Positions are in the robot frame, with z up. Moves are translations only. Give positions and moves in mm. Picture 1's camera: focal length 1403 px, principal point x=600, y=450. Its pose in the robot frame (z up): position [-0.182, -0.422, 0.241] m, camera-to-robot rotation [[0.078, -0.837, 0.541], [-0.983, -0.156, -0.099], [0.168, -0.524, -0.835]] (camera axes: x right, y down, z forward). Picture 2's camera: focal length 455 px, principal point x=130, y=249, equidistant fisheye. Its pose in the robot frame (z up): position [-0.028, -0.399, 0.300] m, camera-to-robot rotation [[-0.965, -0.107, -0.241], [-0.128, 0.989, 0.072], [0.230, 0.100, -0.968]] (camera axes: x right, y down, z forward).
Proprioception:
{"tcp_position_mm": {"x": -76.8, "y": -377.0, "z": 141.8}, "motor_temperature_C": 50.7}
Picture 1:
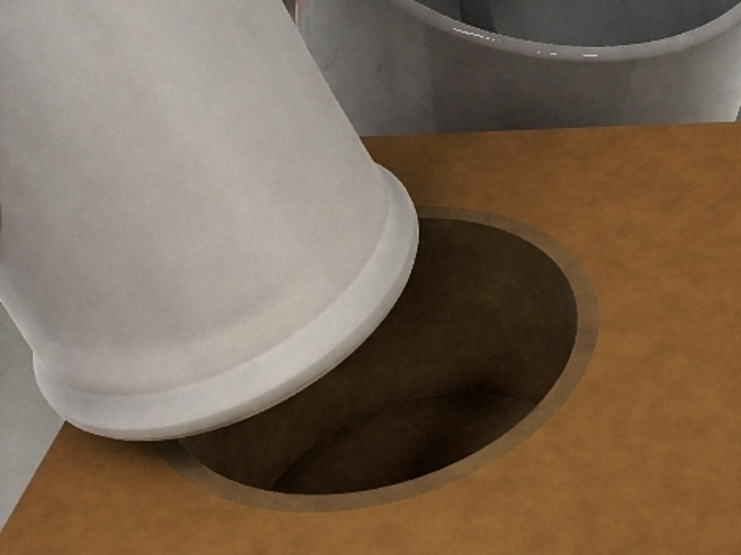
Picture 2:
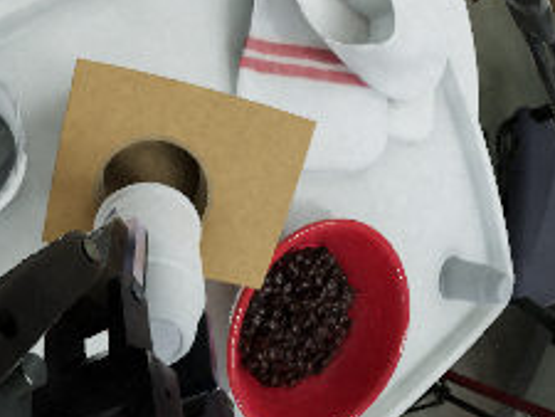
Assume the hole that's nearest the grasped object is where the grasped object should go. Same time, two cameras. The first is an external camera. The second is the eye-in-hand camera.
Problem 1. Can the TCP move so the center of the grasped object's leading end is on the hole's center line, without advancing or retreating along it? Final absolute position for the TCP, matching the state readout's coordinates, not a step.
{"x": -76.5, "y": -390.9, "z": 146.4}
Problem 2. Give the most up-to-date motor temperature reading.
50.7 C
